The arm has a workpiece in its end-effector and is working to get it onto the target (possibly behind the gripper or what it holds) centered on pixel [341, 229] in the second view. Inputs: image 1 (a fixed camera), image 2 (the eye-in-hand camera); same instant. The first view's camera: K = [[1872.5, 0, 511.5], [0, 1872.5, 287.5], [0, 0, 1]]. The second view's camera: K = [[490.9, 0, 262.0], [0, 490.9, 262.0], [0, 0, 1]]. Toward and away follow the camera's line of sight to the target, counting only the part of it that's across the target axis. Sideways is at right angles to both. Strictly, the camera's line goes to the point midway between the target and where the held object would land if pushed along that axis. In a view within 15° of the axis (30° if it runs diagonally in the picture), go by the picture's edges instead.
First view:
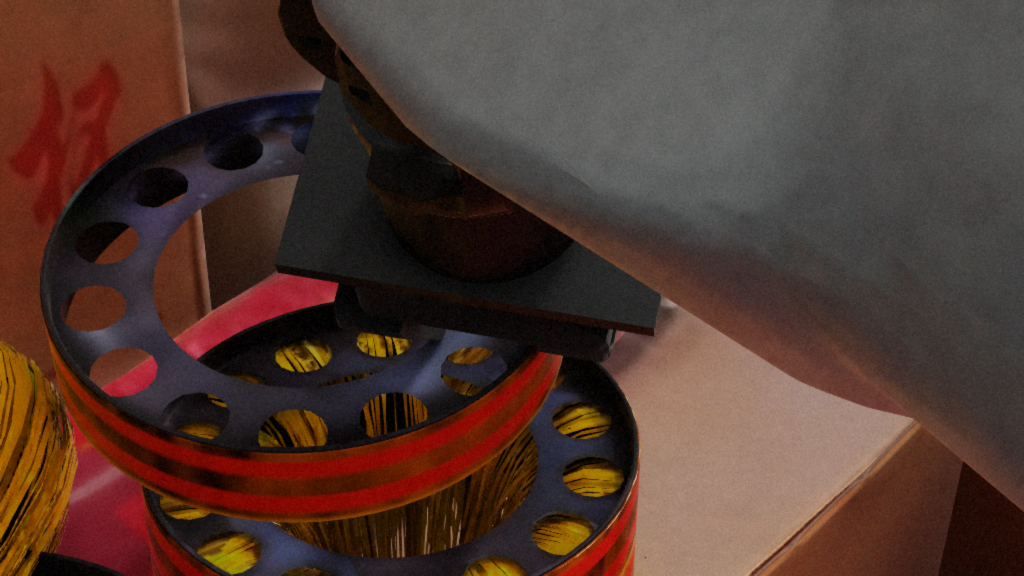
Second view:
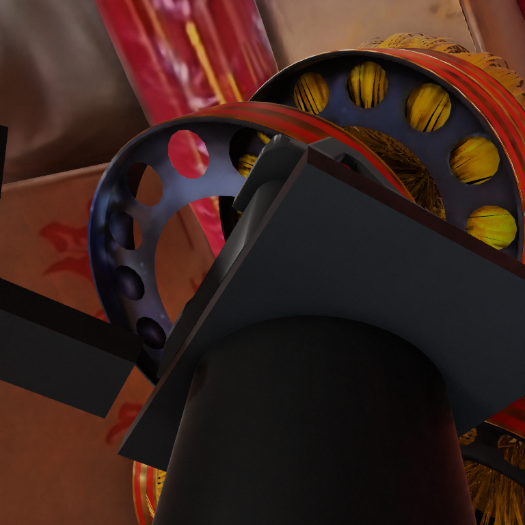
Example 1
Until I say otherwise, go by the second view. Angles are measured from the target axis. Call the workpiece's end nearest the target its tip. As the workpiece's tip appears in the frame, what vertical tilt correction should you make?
Tip tilted down
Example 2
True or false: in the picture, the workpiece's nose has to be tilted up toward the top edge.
False
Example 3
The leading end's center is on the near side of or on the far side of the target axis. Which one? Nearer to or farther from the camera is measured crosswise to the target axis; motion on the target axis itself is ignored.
far side
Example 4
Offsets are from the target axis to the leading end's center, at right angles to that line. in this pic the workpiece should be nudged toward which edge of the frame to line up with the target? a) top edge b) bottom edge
a
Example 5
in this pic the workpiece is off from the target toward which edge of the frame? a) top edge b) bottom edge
b
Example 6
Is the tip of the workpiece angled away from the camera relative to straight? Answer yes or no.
yes
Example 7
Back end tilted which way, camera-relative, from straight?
Toward the camera.
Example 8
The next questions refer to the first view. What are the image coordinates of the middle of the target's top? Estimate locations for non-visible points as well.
x=391, y=435
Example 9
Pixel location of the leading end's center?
x=312, y=323
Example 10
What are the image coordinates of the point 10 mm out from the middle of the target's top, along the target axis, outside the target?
x=390, y=411
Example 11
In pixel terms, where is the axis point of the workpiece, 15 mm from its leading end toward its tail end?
x=309, y=291
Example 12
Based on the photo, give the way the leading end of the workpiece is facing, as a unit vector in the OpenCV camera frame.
[-0.01, 0.72, 0.70]
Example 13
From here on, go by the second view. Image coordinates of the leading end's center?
x=264, y=278
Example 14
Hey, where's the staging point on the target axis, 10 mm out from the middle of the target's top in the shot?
x=331, y=234
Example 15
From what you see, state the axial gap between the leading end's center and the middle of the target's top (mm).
36.5
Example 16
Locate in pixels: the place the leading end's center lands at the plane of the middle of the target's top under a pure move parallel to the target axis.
x=304, y=254
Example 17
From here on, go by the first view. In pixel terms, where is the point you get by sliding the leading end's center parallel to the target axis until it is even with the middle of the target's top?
x=318, y=411
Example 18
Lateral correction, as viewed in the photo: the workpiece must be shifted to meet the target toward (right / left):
Right
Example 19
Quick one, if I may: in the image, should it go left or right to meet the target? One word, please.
right
